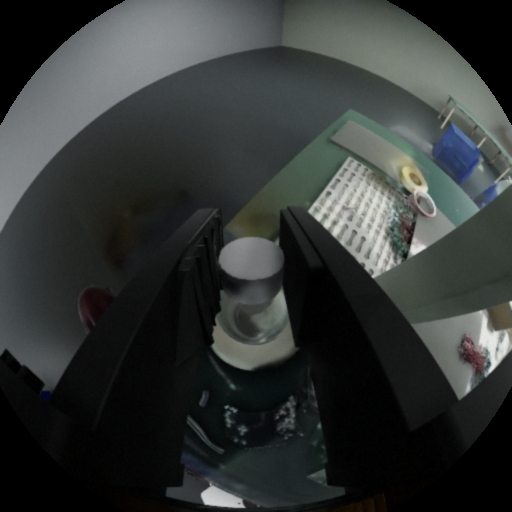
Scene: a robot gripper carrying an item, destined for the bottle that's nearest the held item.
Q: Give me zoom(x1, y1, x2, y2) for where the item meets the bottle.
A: zoom(190, 230, 290, 330)
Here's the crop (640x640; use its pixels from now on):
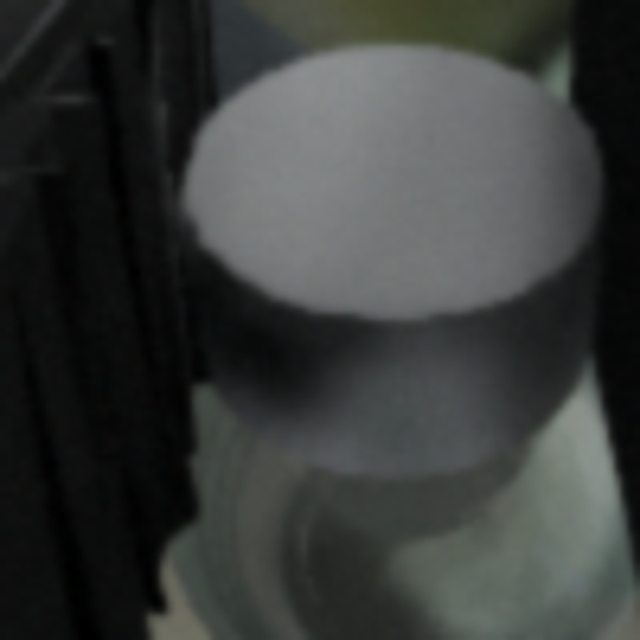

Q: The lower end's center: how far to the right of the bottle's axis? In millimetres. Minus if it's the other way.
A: -1

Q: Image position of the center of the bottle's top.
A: (408, 376)

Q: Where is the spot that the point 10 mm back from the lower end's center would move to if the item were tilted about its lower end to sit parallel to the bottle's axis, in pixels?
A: (393, 286)

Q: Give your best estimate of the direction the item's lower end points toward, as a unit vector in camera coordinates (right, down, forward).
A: [0.00, 0.77, 0.64]

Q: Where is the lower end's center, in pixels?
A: (396, 329)

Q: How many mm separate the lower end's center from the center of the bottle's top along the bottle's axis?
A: Can't tell exactly from nearly end-on: probably 10 to 21 mm. A side view would settle it.

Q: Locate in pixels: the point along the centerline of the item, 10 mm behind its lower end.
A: (394, 212)

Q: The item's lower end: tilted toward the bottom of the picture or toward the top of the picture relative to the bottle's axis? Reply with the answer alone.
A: Down

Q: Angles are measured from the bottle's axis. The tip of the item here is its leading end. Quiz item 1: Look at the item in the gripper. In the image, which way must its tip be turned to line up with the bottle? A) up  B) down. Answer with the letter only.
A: A

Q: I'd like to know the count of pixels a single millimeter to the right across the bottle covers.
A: 13.5

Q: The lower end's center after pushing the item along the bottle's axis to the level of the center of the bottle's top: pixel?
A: (399, 373)

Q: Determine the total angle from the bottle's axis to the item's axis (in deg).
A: 29 deg

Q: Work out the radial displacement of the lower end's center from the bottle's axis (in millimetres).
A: 1 mm
